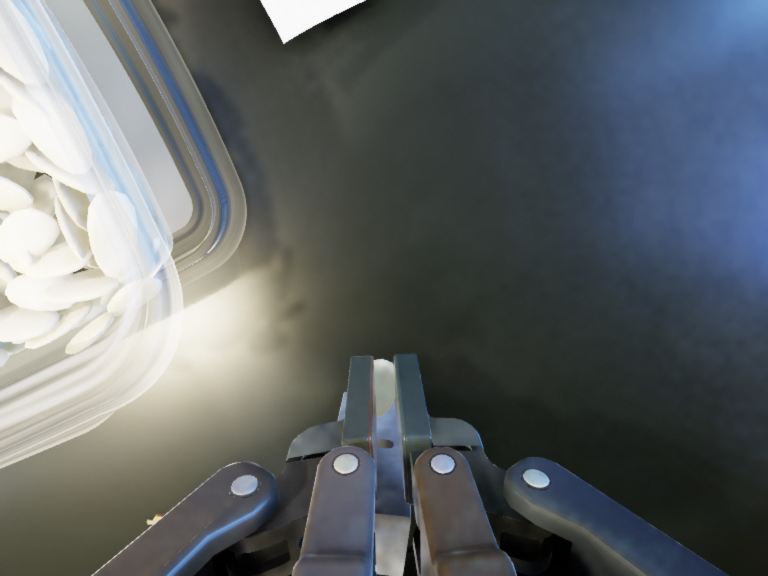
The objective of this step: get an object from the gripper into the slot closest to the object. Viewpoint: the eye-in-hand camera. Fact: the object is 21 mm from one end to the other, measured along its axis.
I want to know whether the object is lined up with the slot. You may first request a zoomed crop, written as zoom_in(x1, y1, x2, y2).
zoom_in(310, 310, 450, 450)
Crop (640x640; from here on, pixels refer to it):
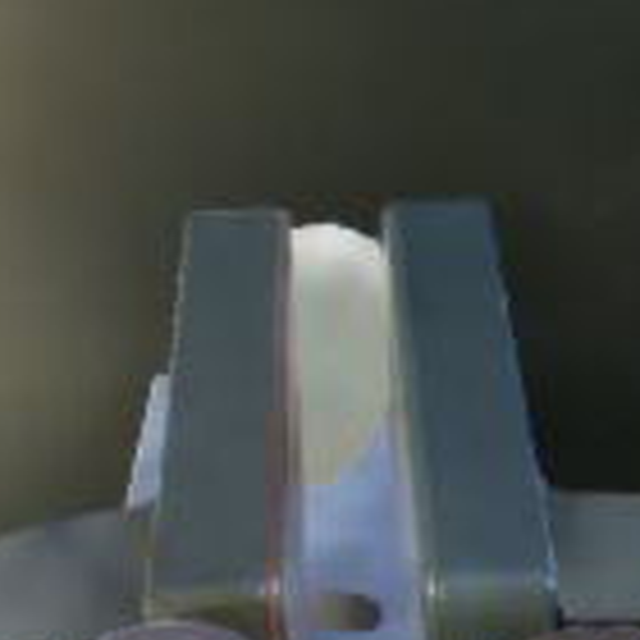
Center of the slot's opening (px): (285, 605)
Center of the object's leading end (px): (299, 487)
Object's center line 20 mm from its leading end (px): (329, 236)
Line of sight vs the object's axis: 52°
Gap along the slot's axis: 8.9 mm
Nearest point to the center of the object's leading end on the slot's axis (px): (297, 493)
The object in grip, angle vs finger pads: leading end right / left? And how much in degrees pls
Left, 6°
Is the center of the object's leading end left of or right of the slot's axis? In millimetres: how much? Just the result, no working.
Right, 0.1 mm
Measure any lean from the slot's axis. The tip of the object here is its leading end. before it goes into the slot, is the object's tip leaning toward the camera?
no
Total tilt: 5°
